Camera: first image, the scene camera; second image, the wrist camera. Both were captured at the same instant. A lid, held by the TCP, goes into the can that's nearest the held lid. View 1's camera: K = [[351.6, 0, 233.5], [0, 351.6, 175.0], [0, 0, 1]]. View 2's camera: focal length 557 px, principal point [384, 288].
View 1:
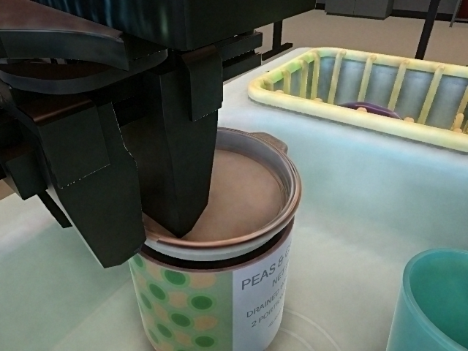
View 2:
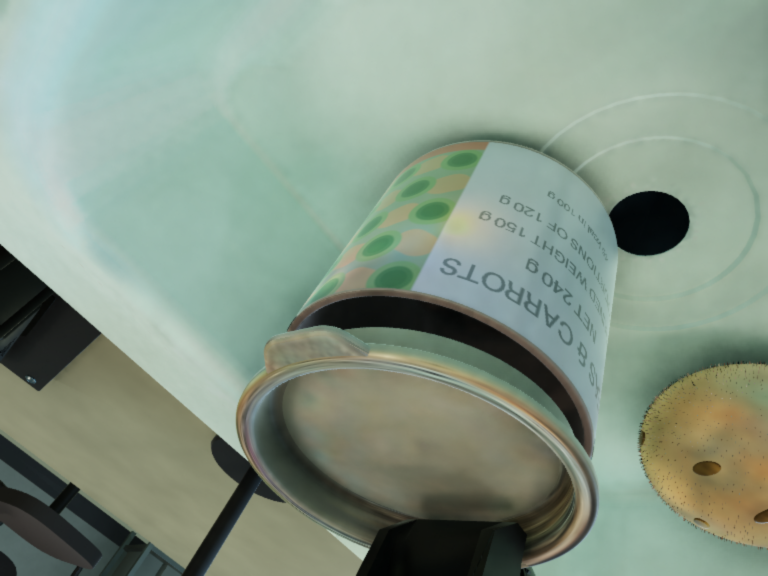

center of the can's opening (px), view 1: [208, 206]
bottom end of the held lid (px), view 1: [206, 195]
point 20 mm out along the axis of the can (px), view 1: [206, 159]
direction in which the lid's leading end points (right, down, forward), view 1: [-0.04, 0.78, 0.63]
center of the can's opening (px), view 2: [423, 414]
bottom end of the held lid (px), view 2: [415, 438]
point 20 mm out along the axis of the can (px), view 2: [386, 505]
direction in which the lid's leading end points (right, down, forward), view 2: [0.26, -0.64, 0.72]
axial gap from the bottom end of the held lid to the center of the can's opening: 5.5 mm
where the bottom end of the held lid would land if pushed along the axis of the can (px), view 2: [424, 415]
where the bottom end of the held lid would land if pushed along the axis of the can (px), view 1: [207, 207]

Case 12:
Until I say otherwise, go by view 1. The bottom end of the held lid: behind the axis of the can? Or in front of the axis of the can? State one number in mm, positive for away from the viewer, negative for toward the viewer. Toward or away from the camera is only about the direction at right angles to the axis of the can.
-0.3

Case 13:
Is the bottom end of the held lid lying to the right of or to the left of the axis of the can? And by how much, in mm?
left, 0.4 mm

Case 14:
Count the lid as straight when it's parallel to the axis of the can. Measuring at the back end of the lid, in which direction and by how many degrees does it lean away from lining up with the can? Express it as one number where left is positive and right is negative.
-2°

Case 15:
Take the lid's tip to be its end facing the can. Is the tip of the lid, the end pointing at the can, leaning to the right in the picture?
No

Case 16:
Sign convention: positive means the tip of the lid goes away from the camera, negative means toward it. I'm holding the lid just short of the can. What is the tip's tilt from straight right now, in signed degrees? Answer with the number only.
6

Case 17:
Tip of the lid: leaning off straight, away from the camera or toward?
Away

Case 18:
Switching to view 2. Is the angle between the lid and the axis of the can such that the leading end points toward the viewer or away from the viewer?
away
